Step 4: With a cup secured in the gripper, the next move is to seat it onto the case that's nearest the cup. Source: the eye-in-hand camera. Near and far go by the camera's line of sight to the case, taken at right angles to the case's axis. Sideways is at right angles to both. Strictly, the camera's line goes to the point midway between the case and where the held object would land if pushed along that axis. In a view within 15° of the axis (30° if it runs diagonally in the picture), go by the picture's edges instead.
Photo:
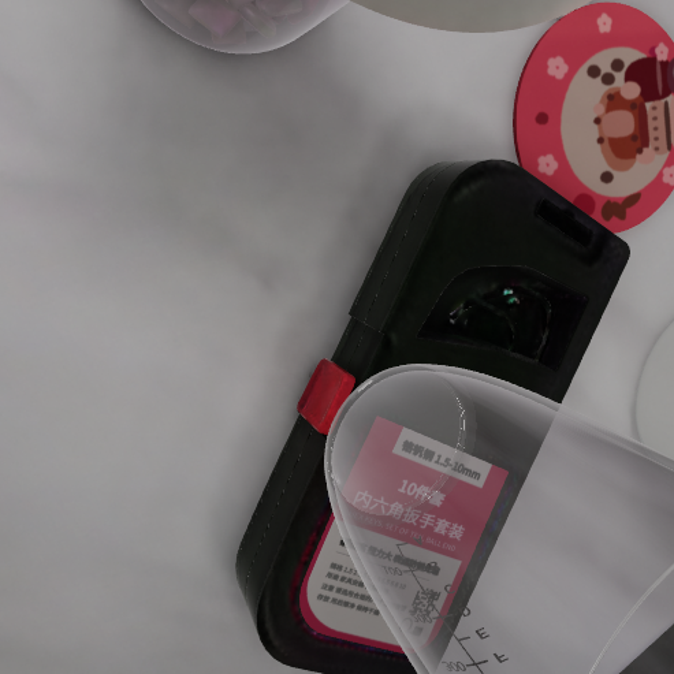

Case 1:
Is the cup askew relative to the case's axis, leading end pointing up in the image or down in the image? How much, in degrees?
up, 1°
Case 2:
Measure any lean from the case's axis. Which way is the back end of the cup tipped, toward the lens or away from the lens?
Away from the lens
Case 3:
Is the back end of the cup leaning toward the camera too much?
No
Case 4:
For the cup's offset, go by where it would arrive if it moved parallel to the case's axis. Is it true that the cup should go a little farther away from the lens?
Yes
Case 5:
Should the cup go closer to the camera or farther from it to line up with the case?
Farther
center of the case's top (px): (450, 430)
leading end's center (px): (397, 439)
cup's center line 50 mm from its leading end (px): (470, 504)
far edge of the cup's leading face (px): (445, 475)
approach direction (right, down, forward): [-0.43, -0.15, 0.89]
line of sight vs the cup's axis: 38°
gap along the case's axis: 5.2 mm
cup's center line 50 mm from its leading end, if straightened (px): (464, 497)
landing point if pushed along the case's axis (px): (392, 435)
